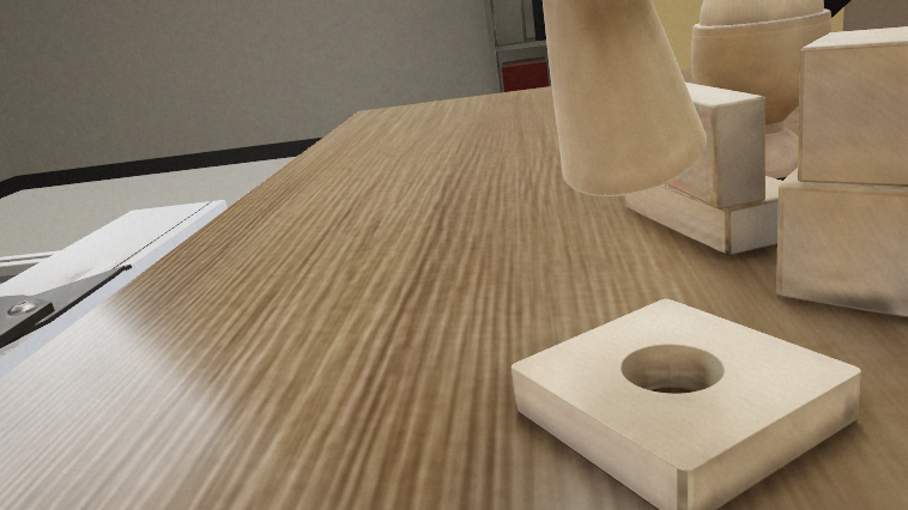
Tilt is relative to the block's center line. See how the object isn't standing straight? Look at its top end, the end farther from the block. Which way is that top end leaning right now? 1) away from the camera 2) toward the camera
2
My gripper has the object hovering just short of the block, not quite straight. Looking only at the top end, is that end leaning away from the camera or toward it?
Toward the camera.
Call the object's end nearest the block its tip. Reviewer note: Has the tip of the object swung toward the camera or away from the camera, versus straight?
The tip has swung 17° away from the camera.
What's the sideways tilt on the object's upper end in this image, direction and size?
Left, 9°
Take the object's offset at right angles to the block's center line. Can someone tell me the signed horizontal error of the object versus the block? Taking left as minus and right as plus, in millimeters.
-5.5 mm
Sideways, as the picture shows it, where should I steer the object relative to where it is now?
Further right
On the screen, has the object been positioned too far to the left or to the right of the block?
It has been positioned too far to the left.
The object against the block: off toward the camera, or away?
away
